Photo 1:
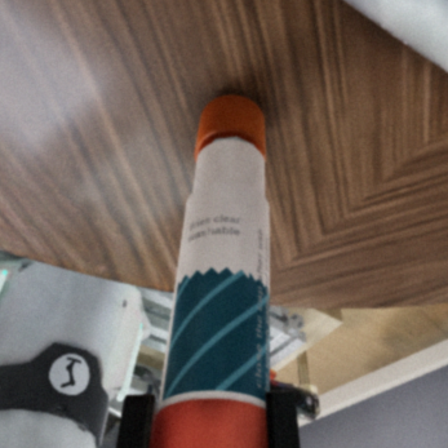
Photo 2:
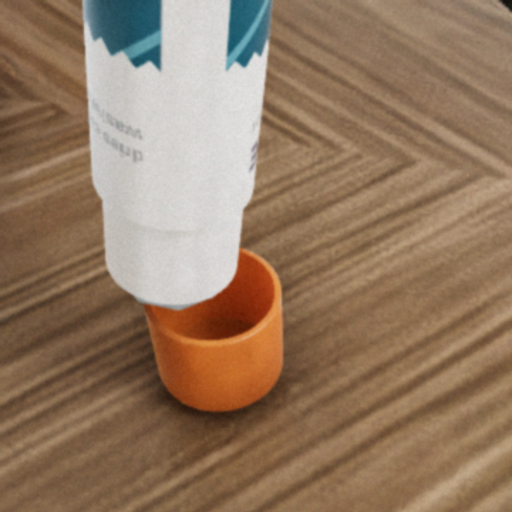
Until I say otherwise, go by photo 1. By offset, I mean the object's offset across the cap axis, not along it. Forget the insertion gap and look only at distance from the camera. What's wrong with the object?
Too close to the camera.
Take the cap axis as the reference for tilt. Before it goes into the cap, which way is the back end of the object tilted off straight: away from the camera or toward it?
The back end is tilted 8° away from the camera.
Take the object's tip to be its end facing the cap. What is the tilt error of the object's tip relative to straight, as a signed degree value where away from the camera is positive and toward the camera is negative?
-8°
